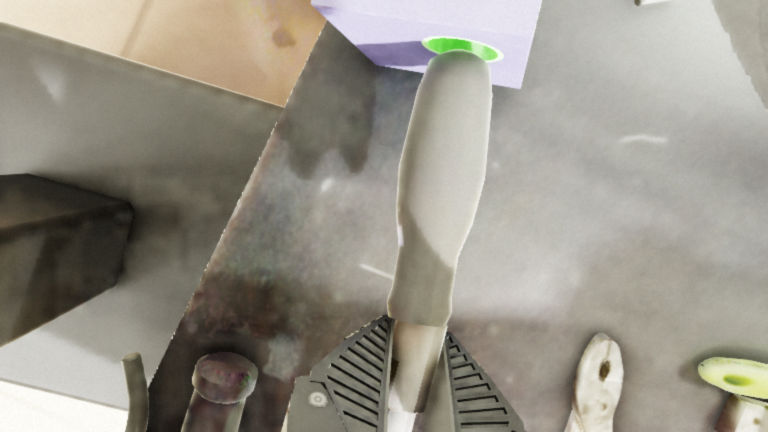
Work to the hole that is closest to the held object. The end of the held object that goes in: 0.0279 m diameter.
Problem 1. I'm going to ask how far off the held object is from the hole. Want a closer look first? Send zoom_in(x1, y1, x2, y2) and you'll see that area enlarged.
zoom_in(280, 0, 580, 300)
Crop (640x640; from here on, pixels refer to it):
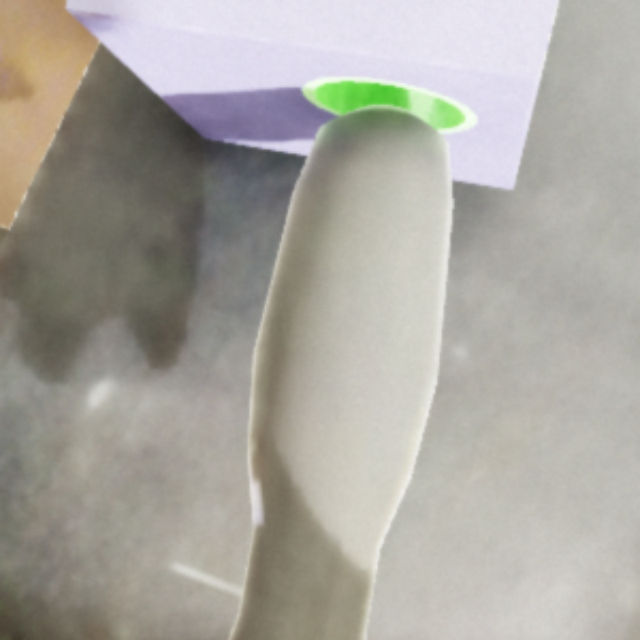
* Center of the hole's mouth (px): (388, 106)
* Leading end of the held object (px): (388, 122)
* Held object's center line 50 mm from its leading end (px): (336, 377)
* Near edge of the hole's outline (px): (393, 85)
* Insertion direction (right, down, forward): [0.21, -0.97, -0.13]
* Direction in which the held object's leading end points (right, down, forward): [0.21, -0.97, 0.10]
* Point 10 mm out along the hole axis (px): (376, 161)
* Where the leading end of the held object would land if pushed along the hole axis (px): (391, 110)
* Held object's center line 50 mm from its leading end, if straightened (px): (329, 381)
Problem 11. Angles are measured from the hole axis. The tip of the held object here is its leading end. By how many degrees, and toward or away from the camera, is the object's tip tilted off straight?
13 degrees, away from the camera.
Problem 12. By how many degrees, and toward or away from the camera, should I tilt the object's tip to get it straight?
13 degrees, toward the camera.
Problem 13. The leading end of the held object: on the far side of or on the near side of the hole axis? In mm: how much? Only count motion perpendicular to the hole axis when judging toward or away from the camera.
Far side, 2 mm
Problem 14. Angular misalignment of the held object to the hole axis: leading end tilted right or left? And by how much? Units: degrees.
Left, 1°
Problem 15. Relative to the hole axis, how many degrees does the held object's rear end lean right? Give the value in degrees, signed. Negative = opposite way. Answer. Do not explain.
1
